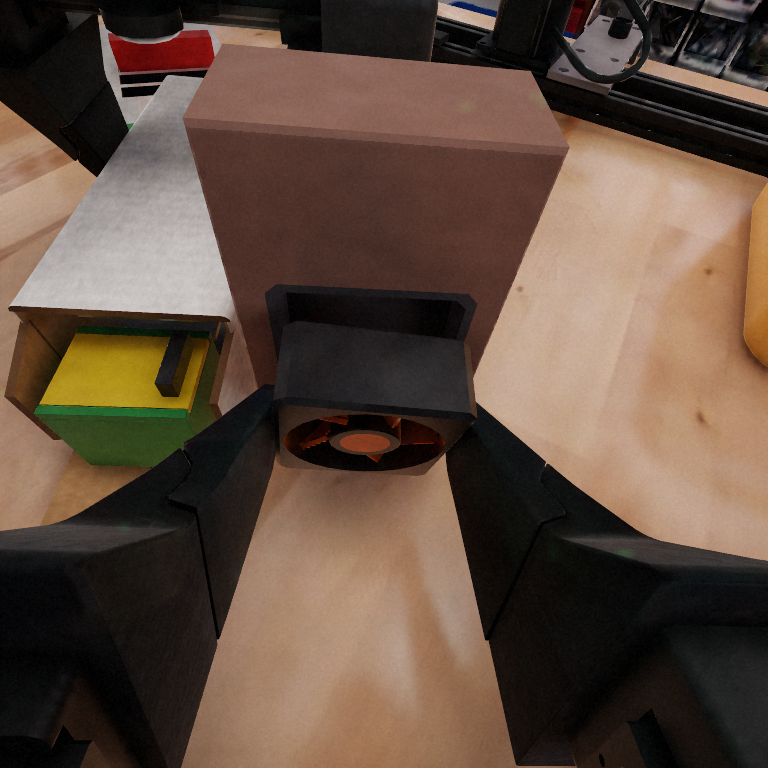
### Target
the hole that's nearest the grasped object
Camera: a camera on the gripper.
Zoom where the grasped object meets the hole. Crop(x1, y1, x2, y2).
crop(170, 170, 560, 560)
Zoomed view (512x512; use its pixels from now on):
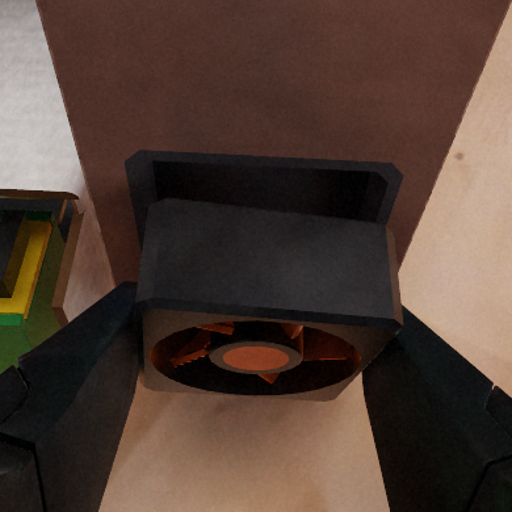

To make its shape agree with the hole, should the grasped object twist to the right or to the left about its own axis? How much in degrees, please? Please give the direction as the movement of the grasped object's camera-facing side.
6.5° left

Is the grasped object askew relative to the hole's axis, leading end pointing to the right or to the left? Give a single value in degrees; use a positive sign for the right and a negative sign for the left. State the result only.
+0.8

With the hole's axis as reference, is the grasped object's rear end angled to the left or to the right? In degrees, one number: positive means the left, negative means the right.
+0.8

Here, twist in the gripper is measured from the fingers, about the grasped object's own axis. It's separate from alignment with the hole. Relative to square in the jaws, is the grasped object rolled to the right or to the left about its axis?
Right

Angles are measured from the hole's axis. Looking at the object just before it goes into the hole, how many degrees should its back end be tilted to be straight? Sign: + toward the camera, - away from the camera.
+6.8°

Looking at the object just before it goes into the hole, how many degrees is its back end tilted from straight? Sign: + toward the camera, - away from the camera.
-6.8°

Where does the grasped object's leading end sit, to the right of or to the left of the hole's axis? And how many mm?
0.3 mm left

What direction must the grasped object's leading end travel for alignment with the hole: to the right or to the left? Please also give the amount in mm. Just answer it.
0.3 mm right
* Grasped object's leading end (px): [258, 268]
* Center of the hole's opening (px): [260, 246]
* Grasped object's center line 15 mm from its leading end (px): [256, 338]
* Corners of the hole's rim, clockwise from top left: [137, 159], [391, 172], [348, 307], [160, 301]
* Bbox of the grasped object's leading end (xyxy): [149, 190, 398, 320]
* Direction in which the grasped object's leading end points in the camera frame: [0.00, -0.88, 0.48]
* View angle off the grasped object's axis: 60.2°
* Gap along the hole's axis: 5.1 mm
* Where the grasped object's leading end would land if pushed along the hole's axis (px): [258, 247]
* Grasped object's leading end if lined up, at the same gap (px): [260, 266]
